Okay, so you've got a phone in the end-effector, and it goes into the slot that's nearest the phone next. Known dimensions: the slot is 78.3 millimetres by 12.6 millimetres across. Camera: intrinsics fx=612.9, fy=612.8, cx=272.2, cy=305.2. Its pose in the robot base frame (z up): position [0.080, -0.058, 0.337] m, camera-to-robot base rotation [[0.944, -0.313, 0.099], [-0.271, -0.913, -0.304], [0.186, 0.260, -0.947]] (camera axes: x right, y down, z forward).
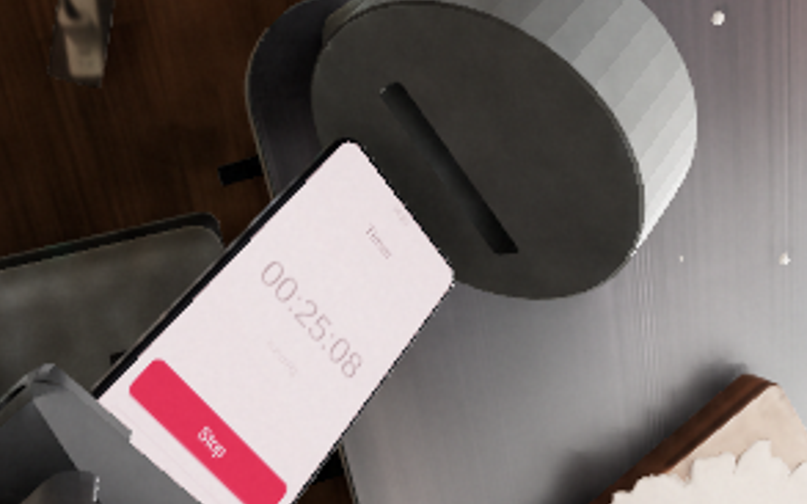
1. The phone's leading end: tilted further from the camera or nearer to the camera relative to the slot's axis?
Further

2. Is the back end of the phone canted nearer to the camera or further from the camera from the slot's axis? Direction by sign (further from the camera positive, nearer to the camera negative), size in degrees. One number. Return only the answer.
-5

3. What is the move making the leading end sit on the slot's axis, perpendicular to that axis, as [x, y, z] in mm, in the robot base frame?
[5.8, 5.8, 20.2]

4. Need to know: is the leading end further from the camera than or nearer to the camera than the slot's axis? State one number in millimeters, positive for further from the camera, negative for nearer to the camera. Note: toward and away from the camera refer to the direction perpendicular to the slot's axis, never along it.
21.0

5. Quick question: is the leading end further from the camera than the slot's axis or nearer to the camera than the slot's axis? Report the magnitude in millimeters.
21.0 mm further

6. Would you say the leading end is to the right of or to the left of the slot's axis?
Left

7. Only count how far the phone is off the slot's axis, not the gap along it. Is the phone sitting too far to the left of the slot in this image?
Yes

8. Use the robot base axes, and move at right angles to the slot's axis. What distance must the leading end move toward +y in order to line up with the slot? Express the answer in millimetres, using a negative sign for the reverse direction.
5.8

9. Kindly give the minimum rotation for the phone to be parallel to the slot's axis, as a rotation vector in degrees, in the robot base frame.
[2, -4, 1]

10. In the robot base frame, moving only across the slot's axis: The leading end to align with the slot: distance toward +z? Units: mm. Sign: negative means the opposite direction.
20.2

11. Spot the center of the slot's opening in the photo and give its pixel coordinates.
(451, 174)

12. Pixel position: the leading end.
(401, 207)

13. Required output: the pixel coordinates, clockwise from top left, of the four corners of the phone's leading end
(343, 142), (357, 134), (457, 269), (441, 271)

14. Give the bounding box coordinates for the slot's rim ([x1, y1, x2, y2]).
[376, 79, 521, 255]

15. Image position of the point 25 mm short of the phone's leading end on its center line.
(366, 249)

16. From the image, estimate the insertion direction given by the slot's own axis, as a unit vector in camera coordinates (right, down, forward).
[0.64, -0.71, 0.31]

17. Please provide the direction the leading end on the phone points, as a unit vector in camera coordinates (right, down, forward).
[0.61, -0.69, 0.38]

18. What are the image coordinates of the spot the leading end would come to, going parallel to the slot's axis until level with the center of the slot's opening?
(416, 190)
